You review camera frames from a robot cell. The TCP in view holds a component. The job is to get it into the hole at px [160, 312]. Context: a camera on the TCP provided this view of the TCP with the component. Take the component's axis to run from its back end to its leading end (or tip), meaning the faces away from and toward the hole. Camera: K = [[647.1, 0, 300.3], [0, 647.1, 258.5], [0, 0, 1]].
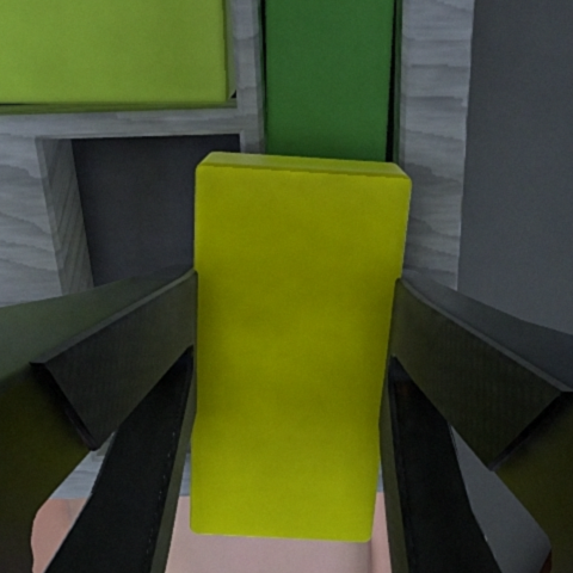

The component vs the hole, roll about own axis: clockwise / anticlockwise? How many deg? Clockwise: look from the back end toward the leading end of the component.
clockwise, 5°
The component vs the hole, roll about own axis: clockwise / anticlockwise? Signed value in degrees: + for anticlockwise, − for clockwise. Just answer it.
-5
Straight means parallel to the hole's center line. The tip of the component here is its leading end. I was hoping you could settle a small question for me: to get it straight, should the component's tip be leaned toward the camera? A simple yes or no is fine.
Yes
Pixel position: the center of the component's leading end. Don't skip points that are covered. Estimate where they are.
x=292, y=336
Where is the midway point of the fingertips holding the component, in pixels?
x=294, y=300
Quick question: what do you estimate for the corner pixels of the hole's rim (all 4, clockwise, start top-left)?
x=36, y=137, x=242, y=131, x=262, y=457, x=93, y=460
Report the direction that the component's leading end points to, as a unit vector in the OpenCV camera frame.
[0.00, -0.29, 0.96]
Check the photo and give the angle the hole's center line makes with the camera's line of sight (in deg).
29°
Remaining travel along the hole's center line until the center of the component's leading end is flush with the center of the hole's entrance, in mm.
8 mm
